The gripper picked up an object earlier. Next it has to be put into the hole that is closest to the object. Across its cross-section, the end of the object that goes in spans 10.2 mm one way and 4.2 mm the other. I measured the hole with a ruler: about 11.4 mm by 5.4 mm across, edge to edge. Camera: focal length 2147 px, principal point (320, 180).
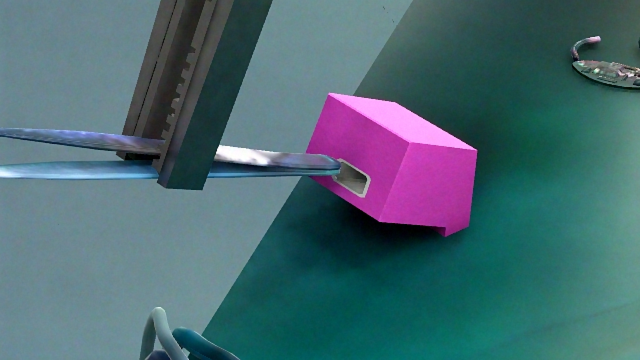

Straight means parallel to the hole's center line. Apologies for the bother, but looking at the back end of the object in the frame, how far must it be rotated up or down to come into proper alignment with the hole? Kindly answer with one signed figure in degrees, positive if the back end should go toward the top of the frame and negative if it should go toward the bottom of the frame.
+3°
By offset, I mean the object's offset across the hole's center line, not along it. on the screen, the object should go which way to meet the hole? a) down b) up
a
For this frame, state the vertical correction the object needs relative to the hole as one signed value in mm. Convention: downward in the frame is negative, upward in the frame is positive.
-3.1 mm
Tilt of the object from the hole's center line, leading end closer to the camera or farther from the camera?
Closer
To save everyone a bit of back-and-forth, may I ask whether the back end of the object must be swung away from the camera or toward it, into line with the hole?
Toward
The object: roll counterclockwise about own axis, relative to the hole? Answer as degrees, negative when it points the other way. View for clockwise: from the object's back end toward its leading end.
3
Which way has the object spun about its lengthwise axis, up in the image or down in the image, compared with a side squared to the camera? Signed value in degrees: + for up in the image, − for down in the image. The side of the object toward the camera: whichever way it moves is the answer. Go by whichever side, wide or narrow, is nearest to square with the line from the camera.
-21
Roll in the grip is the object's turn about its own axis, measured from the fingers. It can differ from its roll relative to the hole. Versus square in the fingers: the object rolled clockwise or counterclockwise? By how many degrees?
2° counterclockwise
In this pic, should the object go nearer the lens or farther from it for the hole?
Nearer
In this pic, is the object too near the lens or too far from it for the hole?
Too far
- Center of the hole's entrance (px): (351, 177)
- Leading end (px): (334, 164)
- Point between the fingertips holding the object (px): (160, 168)
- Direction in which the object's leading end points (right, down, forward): [0.69, 0.02, 0.72]
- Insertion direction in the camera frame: [0.66, 0.07, 0.75]
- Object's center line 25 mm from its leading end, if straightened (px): (271, 157)
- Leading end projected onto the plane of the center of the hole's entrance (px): (343, 165)
